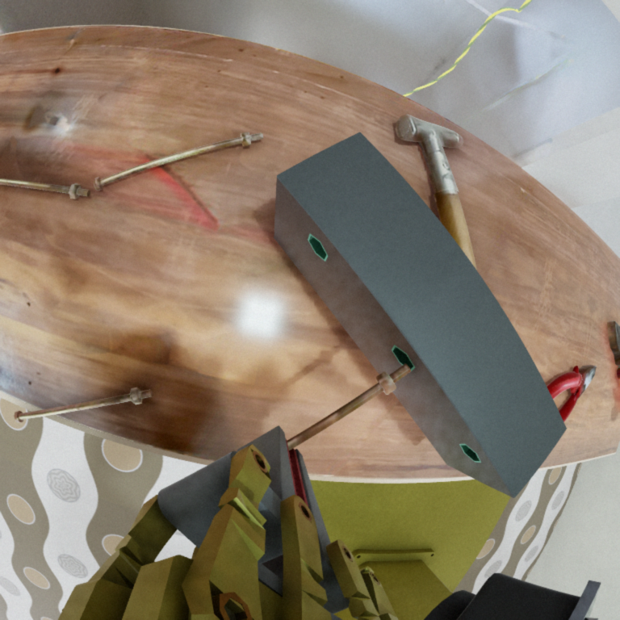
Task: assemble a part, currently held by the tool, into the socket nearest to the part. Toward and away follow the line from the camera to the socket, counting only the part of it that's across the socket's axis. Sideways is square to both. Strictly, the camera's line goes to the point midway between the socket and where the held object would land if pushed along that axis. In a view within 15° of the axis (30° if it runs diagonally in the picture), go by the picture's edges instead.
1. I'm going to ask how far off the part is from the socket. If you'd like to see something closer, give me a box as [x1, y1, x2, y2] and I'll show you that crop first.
[340, 310, 470, 440]
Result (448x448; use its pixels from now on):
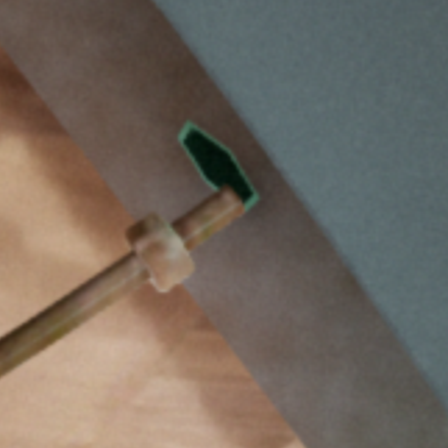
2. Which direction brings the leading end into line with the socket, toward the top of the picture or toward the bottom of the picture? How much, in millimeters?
up, 4.7 mm
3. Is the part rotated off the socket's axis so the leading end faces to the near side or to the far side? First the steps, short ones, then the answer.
If it were straight, the part would be seen about 72° from end-on
It's seen about 77° from end-on
Its tail end leans 77 - 72 = 5° to the far side, so its leading end points to the near side
So: near side
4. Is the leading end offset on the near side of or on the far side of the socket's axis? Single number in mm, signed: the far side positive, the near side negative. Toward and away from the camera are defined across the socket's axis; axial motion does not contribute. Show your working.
Leading end at x=235, y=198, socket at x=217, y=167
Gap along the axis ≈ 1.8 mm
Pushed straight in, it lands at x=244, y=189
Its miss has a component of 5.5 px to the near side
Scale that way ≈ 2.43 px/mm
Offset = 5.5 / 2.43 = 2.3 mm
So: -2.3
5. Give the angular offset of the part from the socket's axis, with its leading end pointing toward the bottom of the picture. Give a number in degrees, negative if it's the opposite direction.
6
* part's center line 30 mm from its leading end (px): x=44, y=329
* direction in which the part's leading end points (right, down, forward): [0.84, -0.54, 0.07]
